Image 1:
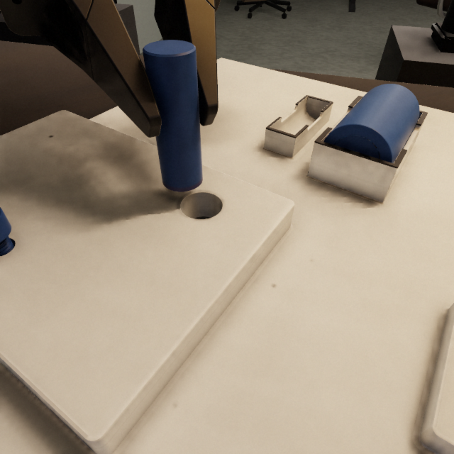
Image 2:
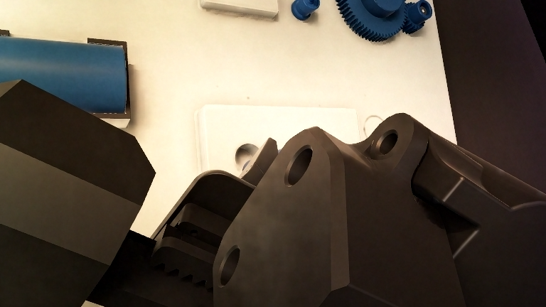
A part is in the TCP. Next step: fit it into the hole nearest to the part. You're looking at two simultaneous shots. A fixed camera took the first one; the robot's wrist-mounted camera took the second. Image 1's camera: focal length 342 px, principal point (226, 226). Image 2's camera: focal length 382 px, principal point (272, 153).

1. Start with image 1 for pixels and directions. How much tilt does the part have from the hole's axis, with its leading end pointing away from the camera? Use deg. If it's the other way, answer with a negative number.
-1

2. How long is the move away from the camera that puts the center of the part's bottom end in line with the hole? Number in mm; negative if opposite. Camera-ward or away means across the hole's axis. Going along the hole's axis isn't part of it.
-6.6
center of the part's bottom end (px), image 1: (182, 180)
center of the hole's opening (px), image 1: (201, 205)
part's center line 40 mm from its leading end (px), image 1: (172, 77)
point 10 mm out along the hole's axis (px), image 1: (200, 184)
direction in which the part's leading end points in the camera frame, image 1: [0.00, 0.73, 0.68]
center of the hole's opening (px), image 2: (249, 158)
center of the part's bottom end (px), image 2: (255, 173)
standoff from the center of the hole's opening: 7.8 mm
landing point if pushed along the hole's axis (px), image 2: (249, 175)
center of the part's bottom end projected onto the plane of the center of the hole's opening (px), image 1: (184, 195)
